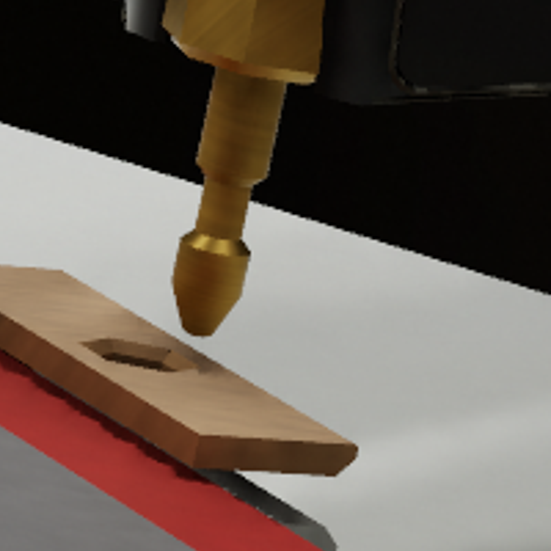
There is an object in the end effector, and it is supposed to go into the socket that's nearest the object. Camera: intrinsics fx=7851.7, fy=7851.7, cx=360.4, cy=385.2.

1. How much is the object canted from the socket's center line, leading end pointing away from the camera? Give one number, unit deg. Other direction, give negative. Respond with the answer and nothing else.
1

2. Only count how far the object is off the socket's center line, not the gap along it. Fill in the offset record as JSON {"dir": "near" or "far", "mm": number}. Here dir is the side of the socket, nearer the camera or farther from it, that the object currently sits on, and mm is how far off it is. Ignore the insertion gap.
{"dir": "far", "mm": 2}

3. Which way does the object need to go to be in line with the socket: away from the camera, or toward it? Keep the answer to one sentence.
It needs to go toward the camera.

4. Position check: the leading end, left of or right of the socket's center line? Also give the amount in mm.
right, 4 mm

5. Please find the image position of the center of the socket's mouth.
(139, 355)

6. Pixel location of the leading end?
(196, 334)

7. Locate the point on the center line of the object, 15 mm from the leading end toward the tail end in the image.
(233, 160)

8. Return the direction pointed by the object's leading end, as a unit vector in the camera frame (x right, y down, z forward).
[-0.21, 0.95, 0.22]

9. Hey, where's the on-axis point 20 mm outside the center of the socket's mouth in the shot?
(186, 122)

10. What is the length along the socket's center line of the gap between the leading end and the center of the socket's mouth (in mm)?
2 mm

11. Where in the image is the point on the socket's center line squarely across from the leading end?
(144, 329)

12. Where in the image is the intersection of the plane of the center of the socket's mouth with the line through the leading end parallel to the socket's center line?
(191, 360)

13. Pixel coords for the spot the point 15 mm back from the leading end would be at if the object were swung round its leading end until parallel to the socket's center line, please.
(232, 160)
